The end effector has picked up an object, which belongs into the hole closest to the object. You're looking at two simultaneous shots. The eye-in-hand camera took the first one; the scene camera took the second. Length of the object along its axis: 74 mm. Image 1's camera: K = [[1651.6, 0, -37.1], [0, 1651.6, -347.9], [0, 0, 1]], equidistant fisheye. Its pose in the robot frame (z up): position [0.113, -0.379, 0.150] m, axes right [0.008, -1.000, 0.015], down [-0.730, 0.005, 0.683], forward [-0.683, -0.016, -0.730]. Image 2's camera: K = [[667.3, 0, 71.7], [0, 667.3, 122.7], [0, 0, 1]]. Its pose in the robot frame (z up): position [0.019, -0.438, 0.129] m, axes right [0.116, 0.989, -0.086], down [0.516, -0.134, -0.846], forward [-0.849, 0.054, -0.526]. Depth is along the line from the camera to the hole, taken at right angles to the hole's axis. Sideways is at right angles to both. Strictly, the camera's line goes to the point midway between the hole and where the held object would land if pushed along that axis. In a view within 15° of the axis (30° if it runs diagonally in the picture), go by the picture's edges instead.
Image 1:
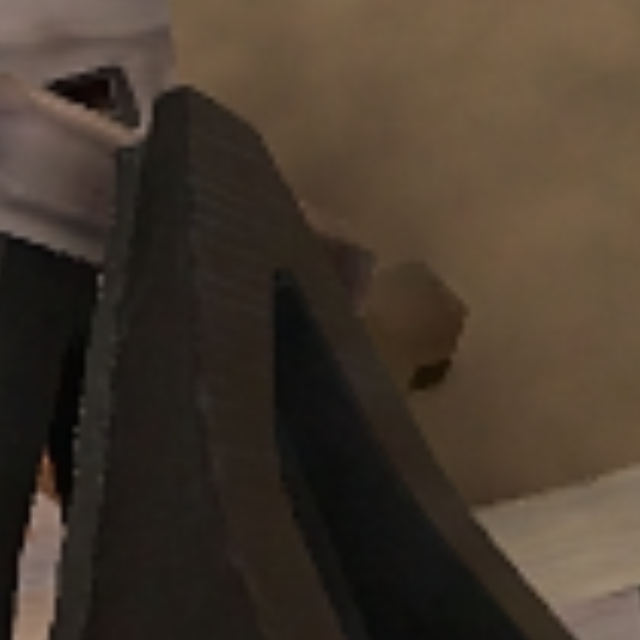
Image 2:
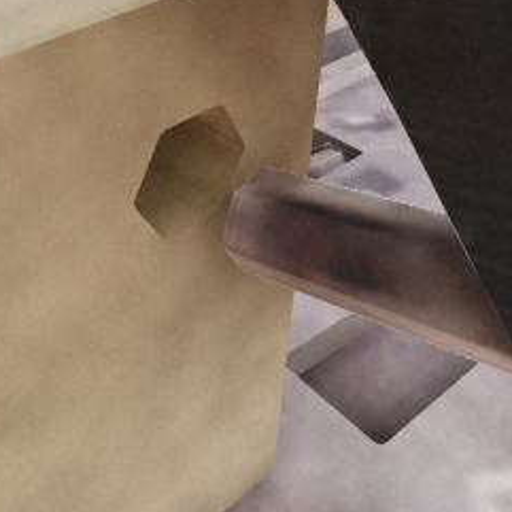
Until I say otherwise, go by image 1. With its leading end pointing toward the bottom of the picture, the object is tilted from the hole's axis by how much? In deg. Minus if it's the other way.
-7

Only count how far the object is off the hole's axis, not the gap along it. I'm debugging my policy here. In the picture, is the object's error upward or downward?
Upward

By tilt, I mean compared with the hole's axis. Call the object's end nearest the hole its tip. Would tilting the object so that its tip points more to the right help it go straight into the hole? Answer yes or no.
no

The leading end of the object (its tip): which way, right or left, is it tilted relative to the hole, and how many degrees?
Right, 13°
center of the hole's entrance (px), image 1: (393, 330)
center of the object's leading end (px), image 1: (331, 278)
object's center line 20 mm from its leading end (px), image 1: (226, 239)
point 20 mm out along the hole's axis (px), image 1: (338, 256)
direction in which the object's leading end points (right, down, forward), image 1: [0.64, 0.46, 0.62]
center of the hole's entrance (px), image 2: (192, 174)
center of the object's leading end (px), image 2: (246, 215)
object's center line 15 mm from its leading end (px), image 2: (393, 263)
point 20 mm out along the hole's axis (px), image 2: (362, 287)
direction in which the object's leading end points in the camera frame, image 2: [-0.71, -0.20, 0.67]
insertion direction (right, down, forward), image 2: [-0.55, -0.40, 0.73]
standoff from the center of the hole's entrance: 3 mm
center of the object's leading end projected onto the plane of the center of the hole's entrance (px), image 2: (222, 199)
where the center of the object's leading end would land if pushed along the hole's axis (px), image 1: (341, 290)
